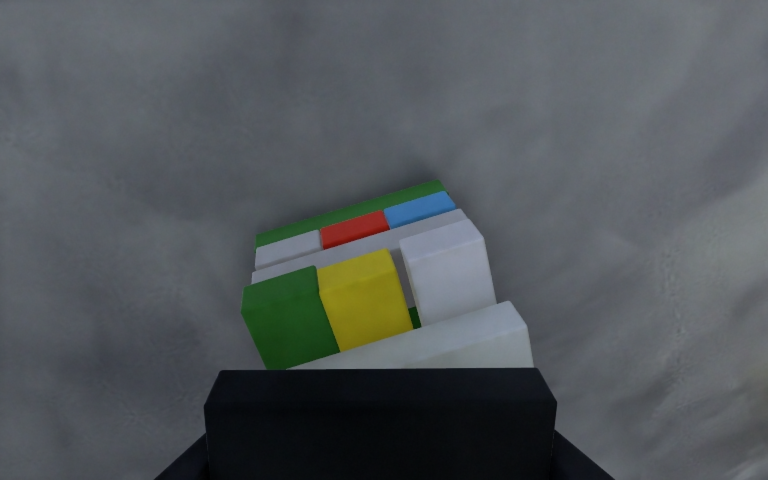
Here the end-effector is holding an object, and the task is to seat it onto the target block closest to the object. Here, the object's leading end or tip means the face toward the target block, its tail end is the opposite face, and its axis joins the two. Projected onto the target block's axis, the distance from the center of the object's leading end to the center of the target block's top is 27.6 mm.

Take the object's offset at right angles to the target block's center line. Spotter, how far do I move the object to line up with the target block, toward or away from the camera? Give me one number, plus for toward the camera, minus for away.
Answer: +1.3 mm
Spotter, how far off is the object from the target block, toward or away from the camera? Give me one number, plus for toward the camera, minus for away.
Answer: -1.3 mm
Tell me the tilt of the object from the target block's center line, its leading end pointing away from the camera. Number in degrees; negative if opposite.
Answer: 9
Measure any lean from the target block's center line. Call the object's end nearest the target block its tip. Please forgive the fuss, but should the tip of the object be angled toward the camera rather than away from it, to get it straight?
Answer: Yes
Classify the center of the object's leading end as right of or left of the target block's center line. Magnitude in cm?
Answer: left, 0.21 cm
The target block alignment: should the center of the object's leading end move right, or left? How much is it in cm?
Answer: right, 0.21 cm
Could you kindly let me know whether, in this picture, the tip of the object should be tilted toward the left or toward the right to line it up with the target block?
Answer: The tip should be tilted toward the left.
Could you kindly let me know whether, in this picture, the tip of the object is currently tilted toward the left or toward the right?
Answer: The tip is tilted toward the right.
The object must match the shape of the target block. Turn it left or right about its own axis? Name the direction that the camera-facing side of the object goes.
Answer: left
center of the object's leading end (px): (380, 411)
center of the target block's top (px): (367, 311)
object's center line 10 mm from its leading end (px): (381, 450)
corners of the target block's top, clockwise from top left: (316, 292), (397, 267), (415, 329), (339, 353)
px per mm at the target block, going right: 4.9
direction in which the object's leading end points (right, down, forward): [-0.03, -0.30, 0.95]
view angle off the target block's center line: 33°
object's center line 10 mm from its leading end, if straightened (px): (390, 457)
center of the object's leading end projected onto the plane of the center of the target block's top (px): (358, 319)
